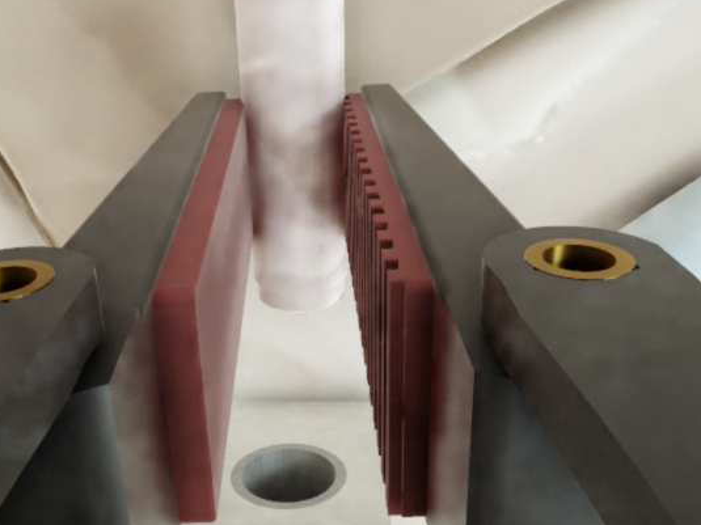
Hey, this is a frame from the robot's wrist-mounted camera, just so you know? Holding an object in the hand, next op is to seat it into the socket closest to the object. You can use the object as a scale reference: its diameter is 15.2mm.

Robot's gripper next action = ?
Swing the object's tail end 6° away from the camera, pivoting on its leading end. Shift the object 3.4 mm left. Then slide it straight in.
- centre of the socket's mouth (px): [288, 474]
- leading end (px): [301, 292]
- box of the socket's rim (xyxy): [241, 449, 335, 502]
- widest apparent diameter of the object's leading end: 85 px
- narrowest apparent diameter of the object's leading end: 38 px
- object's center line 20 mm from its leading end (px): [296, 176]
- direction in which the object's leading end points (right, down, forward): [0.05, 0.90, 0.43]
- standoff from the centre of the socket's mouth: 34.7 mm
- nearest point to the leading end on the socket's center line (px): [280, 293]
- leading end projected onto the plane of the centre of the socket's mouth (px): [307, 474]
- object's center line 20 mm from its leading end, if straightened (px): [297, 173]
